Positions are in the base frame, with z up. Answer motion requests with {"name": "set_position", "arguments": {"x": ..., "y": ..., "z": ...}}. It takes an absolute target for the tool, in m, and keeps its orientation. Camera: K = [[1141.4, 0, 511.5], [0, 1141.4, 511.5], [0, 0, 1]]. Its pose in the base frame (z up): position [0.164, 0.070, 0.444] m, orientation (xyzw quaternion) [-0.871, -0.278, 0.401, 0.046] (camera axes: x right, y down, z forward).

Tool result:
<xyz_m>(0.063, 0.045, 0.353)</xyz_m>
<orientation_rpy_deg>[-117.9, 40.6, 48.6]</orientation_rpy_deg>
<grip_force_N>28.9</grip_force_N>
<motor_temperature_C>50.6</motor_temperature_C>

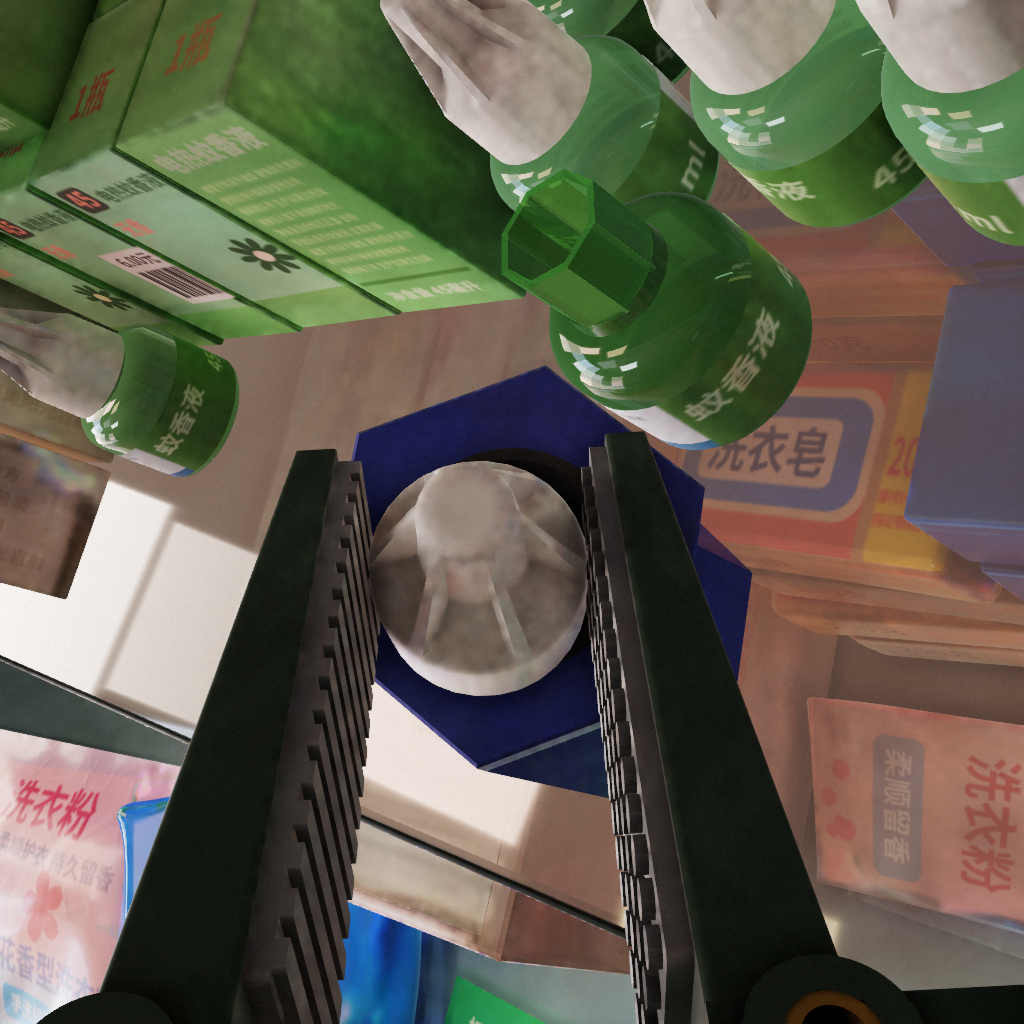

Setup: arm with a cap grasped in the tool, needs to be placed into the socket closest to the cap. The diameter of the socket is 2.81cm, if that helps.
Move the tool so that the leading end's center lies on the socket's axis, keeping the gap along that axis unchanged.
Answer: {"name": "set_position", "arguments": {"x": 0.061, "y": 0.052, "z": 0.351}}
